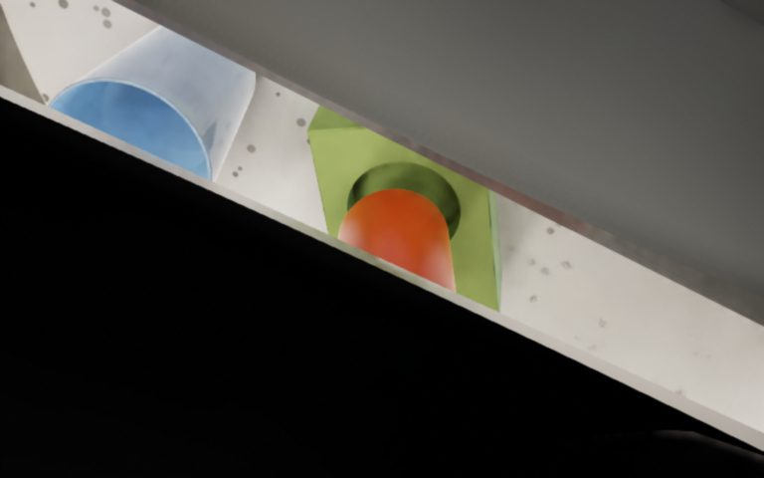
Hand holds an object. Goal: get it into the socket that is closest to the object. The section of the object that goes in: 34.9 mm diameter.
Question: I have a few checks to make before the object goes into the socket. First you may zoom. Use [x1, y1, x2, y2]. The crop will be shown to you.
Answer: [270, 110, 490, 330]
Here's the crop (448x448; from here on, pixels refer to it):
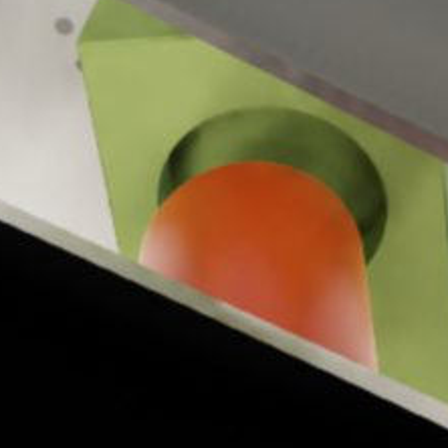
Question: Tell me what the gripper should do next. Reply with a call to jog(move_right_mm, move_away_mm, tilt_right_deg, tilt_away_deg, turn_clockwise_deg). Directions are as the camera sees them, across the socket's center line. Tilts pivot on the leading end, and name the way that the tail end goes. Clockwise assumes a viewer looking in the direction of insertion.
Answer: jog(1.1, -5.7, -9, 12, 0)
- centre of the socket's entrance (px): [271, 207]
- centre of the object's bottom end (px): [251, 262]
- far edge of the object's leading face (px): [231, 361]
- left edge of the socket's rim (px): [158, 180]
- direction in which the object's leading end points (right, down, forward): [-0.04, -0.40, 0.91]
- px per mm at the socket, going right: 6.5
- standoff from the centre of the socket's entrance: 7.6 mm
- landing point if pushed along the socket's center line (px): [257, 236]
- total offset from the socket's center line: 5.8 mm
